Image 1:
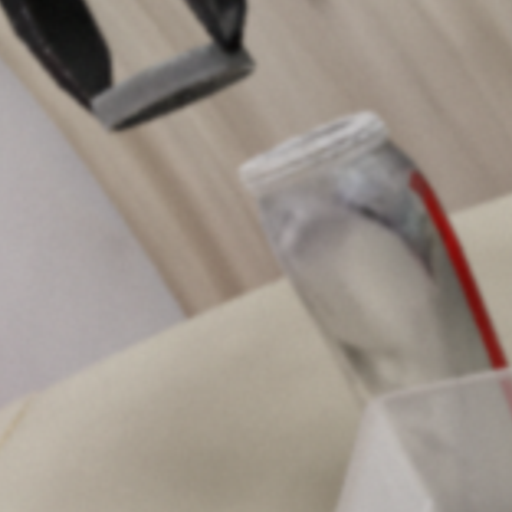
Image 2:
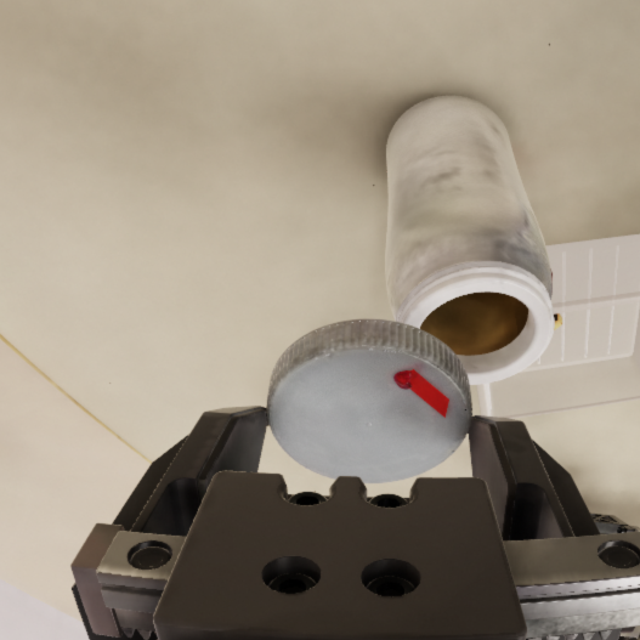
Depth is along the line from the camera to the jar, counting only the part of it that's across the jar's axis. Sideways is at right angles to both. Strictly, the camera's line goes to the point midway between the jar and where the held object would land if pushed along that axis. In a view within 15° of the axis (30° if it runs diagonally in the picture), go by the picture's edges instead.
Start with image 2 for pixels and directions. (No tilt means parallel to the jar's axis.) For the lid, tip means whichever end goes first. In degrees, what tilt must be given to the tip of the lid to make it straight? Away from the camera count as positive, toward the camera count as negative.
-6°
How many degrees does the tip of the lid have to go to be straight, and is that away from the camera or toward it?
6°, toward the camera
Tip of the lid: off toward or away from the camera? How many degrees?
Away, 6°
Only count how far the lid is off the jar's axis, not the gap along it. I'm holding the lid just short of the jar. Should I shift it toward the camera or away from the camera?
I should shift it away from the camera.
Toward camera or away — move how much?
5.3 mm away from the camera.
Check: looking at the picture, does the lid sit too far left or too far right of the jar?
Too far left
